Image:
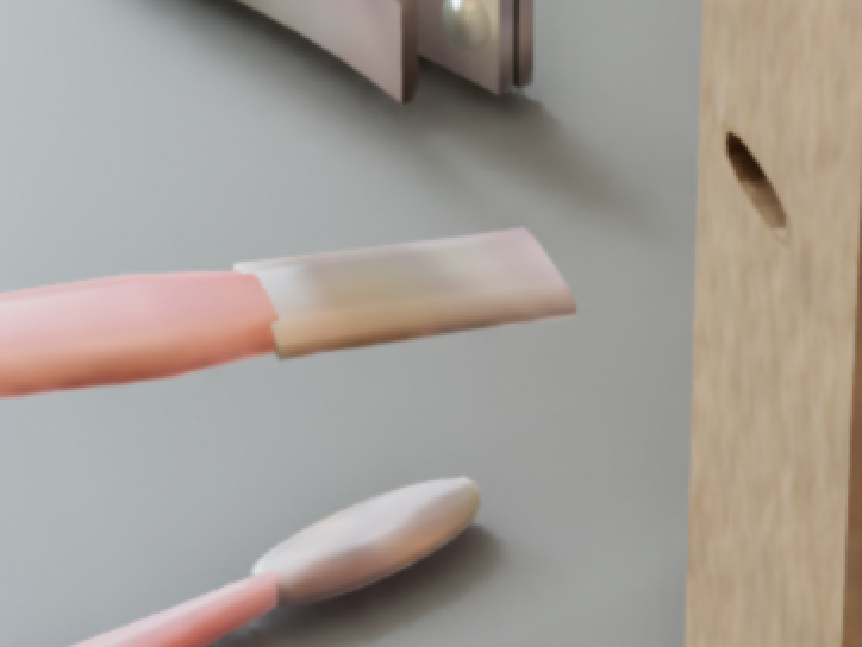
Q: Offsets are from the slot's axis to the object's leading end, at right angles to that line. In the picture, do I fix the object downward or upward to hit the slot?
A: Fix it upward in the picture.

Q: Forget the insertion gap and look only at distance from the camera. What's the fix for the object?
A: Move it away from the camera.

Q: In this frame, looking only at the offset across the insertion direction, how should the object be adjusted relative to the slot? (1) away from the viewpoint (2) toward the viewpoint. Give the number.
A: 1

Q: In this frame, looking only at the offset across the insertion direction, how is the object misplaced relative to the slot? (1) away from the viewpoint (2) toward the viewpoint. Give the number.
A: 2
